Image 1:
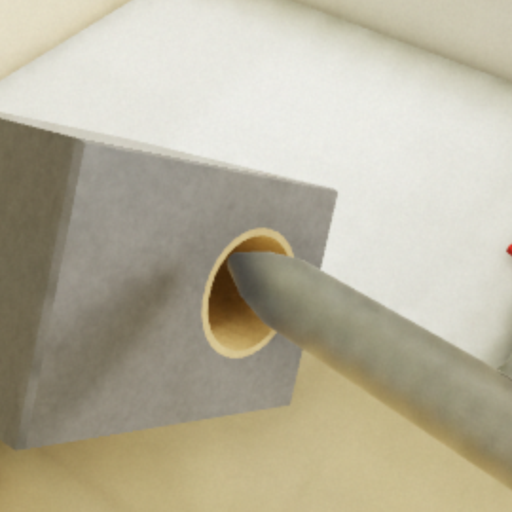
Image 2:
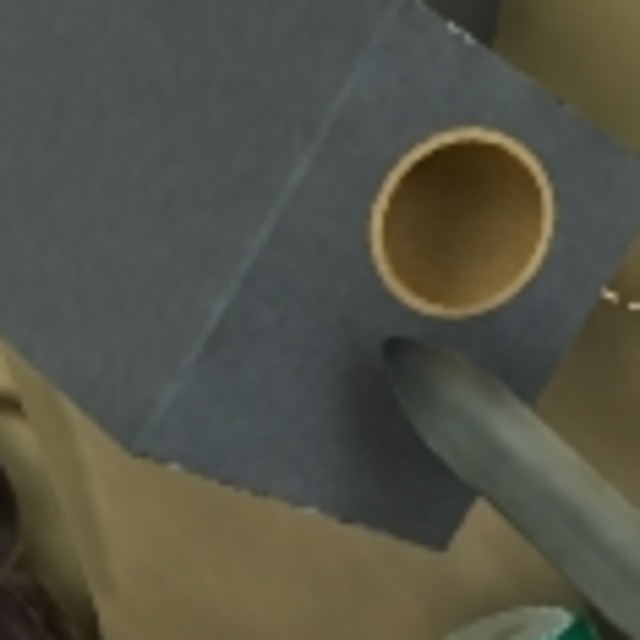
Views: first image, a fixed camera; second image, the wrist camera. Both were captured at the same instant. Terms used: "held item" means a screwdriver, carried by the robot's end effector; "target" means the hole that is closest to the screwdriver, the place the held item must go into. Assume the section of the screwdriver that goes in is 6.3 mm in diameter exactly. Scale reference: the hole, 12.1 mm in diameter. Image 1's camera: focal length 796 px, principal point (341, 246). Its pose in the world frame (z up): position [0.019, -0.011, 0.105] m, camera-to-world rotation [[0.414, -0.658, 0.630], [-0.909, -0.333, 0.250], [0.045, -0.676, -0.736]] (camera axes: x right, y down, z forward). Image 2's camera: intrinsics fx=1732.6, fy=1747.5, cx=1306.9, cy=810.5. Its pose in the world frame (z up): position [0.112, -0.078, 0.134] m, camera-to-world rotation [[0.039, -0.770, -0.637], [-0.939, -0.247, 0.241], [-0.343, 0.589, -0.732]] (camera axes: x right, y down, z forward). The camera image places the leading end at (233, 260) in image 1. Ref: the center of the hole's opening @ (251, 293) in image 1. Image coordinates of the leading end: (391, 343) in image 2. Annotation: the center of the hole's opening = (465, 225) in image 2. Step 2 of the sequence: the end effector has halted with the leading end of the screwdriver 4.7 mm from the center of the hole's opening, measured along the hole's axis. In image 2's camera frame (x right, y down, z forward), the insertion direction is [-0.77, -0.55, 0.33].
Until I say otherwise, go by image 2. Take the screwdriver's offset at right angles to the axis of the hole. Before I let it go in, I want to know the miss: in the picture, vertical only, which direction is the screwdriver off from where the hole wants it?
Down

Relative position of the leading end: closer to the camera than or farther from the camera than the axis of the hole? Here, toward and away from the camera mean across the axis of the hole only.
Closer

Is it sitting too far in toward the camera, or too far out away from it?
Too far in toward the camera

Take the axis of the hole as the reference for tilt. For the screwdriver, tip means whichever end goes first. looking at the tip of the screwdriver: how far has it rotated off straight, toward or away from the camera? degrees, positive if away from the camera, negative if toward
-8°

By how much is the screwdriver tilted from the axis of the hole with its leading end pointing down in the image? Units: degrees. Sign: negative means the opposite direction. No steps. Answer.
-5

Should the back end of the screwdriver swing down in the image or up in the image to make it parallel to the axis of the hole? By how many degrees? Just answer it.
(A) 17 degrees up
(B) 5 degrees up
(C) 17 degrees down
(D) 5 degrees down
B
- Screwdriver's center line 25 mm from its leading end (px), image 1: (448, 390)
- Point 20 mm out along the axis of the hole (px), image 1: (416, 354)
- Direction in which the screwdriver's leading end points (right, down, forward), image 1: [-0.68, -0.35, 0.65]
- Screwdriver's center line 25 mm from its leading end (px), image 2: (637, 579)
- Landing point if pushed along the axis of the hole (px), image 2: (350, 310)
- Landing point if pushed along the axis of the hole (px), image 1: (197, 248)
